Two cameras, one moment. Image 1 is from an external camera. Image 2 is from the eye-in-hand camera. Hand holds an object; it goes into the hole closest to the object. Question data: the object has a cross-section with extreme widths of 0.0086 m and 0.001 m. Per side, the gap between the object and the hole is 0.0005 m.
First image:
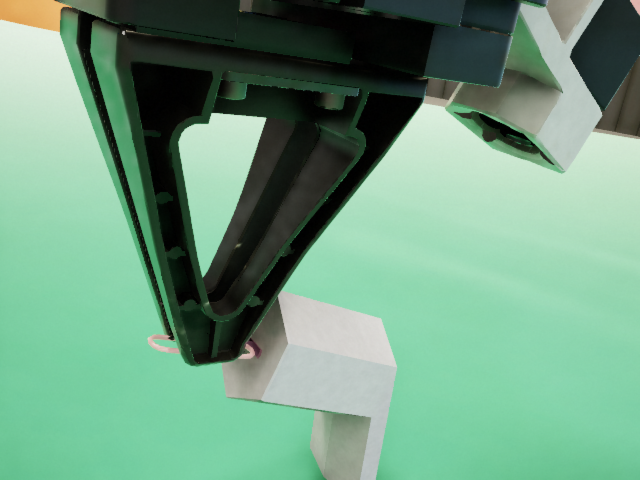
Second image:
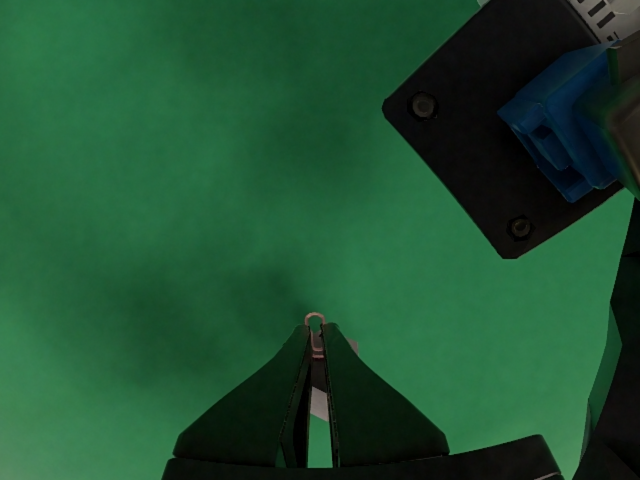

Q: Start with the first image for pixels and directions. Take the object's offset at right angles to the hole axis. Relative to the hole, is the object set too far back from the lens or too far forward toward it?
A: Too far forward toward the lens, 2 mm.
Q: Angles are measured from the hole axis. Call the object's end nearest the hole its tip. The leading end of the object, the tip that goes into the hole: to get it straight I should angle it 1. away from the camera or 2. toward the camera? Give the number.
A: 1
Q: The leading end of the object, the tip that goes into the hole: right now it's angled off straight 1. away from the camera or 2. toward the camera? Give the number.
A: 2
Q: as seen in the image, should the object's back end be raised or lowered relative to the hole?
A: it should be raised.
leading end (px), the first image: (253, 350)
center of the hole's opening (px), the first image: (251, 344)
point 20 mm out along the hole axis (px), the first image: (182, 329)
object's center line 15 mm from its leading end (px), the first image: (200, 345)
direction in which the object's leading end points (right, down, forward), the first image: [0.79, 0.18, 0.59]
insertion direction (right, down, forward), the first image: [0.75, 0.27, 0.60]
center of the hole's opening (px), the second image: (325, 358)
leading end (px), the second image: (319, 357)
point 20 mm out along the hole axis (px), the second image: (324, 333)
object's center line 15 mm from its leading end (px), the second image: (317, 335)
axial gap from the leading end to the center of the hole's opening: 0 mm
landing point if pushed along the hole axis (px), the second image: (319, 358)
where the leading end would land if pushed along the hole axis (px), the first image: (254, 350)
